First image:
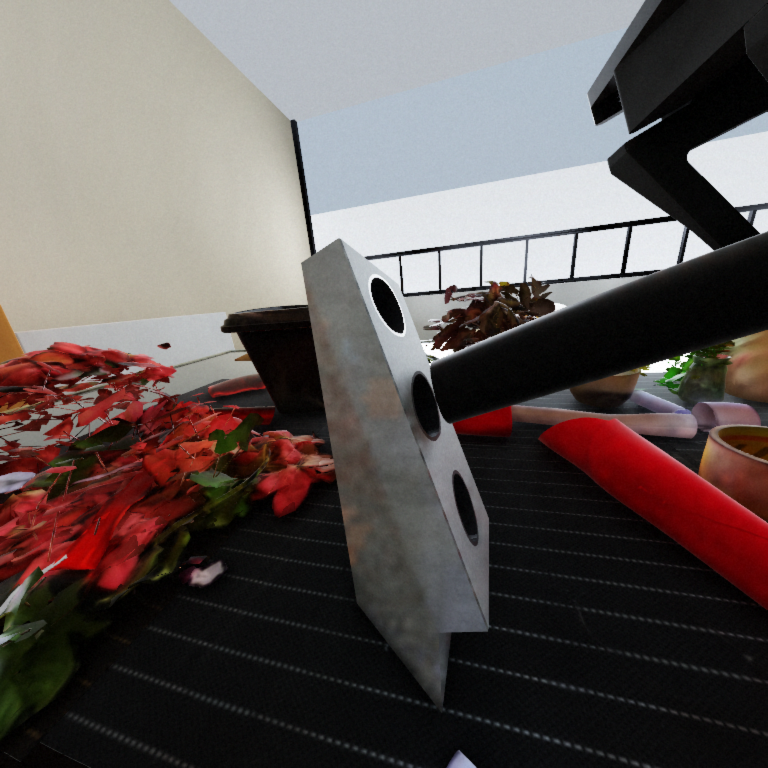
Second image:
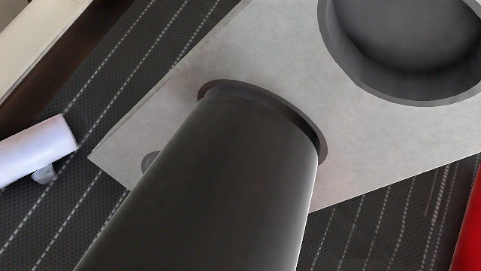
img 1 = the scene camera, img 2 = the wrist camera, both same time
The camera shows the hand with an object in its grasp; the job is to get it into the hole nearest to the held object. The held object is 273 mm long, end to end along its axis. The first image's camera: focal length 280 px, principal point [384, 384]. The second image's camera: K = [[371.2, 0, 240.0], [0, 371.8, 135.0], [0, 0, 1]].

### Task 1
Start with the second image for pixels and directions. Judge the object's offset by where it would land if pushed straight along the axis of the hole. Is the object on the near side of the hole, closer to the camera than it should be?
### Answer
Yes
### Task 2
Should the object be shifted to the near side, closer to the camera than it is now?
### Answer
No
